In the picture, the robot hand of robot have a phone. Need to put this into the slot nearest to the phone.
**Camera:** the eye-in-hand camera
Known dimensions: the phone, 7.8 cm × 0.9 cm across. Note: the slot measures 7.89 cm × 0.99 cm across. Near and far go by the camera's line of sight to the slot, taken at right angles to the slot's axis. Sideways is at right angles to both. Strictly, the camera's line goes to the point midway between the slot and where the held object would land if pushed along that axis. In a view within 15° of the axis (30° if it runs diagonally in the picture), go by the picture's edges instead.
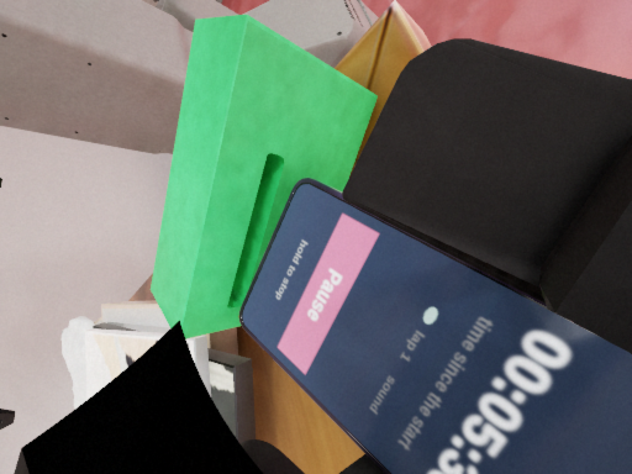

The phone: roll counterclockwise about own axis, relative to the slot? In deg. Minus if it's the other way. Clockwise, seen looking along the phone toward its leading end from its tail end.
-8
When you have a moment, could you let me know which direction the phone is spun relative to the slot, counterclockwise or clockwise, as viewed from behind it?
Clockwise
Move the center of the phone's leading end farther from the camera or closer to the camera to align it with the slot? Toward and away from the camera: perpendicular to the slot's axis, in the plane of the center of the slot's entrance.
closer
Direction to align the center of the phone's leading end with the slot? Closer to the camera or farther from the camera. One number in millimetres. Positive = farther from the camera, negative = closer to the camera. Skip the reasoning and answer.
-5
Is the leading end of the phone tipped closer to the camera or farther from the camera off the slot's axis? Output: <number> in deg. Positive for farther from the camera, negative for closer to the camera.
-9
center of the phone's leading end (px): (269, 250)
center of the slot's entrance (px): (254, 237)
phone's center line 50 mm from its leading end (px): (355, 314)
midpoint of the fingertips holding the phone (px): (443, 374)
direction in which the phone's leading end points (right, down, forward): [-0.73, -0.47, 0.50]
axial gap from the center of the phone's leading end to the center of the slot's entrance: 8 mm
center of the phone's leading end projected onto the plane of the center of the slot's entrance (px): (261, 243)
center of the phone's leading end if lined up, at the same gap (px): (263, 244)
